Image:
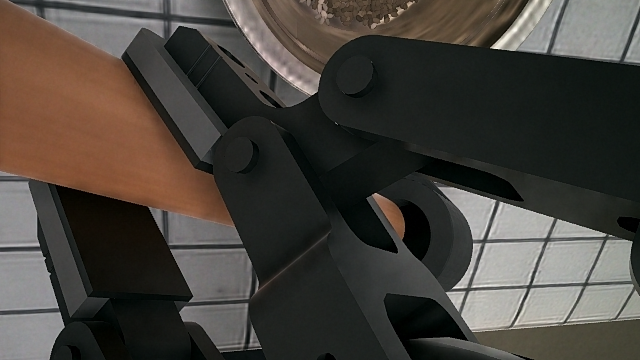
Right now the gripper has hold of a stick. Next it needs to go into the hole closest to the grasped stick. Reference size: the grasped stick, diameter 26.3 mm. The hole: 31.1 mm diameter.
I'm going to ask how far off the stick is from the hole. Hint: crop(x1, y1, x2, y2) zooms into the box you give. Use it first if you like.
crop(290, 160, 490, 360)
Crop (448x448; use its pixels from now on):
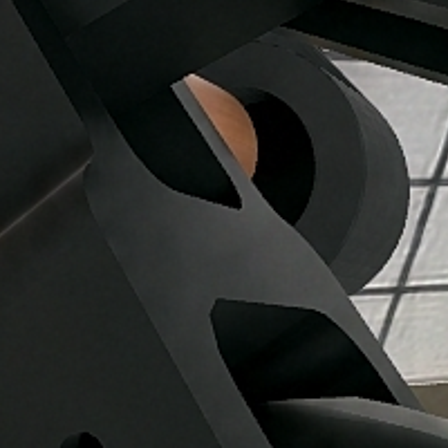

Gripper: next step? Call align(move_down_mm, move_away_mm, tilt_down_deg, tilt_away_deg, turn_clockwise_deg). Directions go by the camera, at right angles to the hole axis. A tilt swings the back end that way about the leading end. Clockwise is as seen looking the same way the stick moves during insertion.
align(0.2, -8.0, 0, 0, 0)
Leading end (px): [194, 154]
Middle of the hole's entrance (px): [232, 169]
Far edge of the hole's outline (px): [161, 143]
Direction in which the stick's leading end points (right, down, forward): [0.52, 0.24, 0.82]
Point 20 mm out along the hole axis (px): [186, 152]
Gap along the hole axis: 0.6 mm
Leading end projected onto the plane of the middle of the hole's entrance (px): [195, 154]
